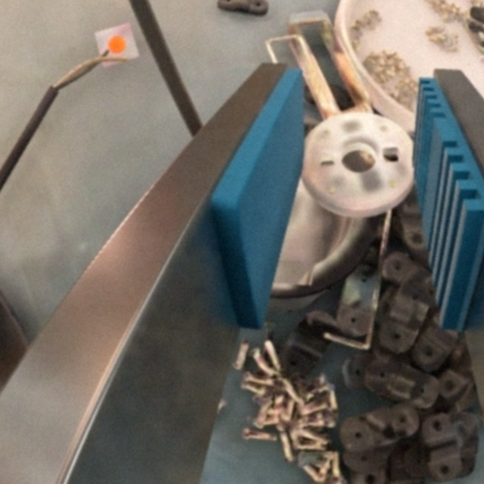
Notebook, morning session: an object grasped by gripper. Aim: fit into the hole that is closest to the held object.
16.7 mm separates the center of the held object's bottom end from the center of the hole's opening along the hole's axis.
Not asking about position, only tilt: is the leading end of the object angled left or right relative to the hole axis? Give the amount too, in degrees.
16.0 degrees right

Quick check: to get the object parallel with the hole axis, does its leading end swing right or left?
Left

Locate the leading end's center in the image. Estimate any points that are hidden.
[358, 164]

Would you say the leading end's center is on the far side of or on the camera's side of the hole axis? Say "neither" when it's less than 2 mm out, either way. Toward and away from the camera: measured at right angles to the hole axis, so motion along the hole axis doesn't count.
Far side

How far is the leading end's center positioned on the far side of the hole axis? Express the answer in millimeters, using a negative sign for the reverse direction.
+7.5

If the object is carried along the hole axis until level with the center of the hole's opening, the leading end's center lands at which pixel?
[340, 193]

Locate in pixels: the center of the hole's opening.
[280, 195]

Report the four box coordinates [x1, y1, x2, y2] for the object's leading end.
[299, 118, 416, 217]

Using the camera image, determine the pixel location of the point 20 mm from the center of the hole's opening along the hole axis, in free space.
[292, 158]
